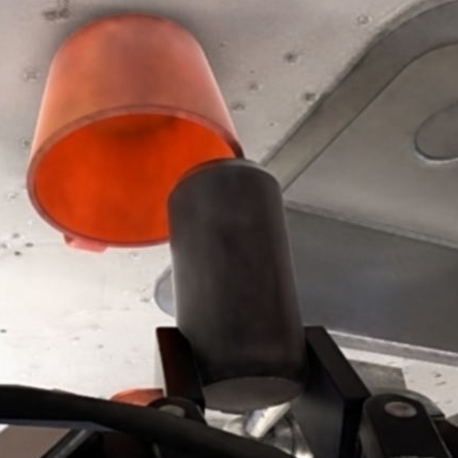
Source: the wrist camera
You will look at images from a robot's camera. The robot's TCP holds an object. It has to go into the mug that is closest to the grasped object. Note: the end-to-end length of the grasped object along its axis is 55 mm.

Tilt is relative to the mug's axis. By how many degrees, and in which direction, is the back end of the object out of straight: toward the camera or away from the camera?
4°, away from the camera
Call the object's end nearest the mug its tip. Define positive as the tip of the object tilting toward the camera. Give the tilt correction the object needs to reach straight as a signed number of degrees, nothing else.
-4
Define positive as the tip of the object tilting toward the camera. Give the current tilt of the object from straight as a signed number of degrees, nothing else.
4
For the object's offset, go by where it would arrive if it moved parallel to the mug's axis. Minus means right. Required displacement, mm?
21.5 mm
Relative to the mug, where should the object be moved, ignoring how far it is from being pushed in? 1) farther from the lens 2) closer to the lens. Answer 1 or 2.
1
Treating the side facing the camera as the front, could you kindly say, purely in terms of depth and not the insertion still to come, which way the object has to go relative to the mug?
Toward the back
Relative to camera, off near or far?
Near
